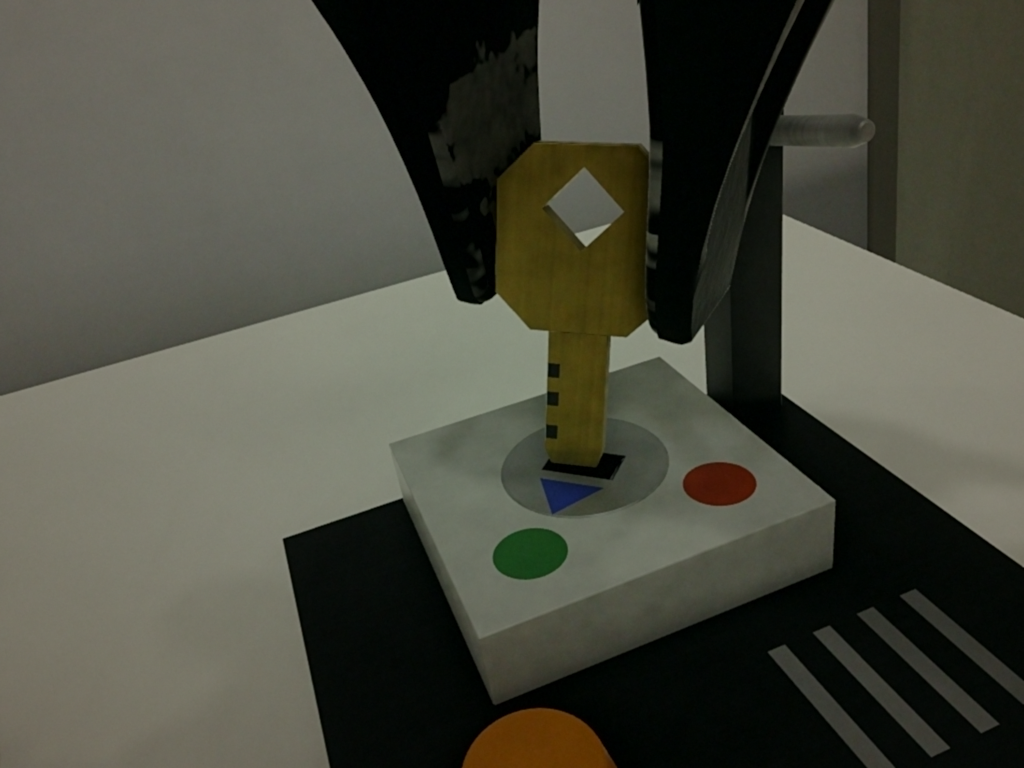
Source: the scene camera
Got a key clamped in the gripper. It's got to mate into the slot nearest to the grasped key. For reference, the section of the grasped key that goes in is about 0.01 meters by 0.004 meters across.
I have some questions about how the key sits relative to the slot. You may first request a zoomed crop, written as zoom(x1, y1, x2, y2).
zoom(440, 240, 750, 550)
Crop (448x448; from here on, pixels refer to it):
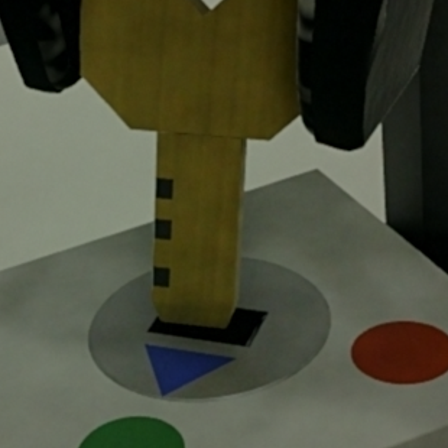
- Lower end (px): [194, 322]
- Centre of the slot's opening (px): [207, 322]
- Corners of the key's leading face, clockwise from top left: [160, 313], [232, 322], [229, 331], [155, 323]
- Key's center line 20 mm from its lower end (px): [200, 163]
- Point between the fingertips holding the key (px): [221, 57]
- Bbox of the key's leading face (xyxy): [155, 313, 232, 331]
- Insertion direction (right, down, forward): [0.15, 0.86, 0.50]
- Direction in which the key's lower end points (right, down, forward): [-0.02, 0.95, 0.32]
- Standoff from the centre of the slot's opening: 0.18 cm
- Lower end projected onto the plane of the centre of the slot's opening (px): [195, 334]

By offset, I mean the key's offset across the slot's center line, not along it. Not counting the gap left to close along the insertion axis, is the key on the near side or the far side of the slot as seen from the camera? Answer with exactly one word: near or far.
near

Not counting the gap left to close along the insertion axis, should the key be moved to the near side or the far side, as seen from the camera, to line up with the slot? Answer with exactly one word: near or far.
far

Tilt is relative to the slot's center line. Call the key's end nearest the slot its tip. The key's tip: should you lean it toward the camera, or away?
away

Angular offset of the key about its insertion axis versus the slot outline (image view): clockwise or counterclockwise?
counterclockwise

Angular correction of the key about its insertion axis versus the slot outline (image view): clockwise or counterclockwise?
clockwise

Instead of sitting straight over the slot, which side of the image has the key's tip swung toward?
Left

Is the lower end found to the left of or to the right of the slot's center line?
Left

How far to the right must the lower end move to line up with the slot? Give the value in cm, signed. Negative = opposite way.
0.16
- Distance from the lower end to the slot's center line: 0.28 cm
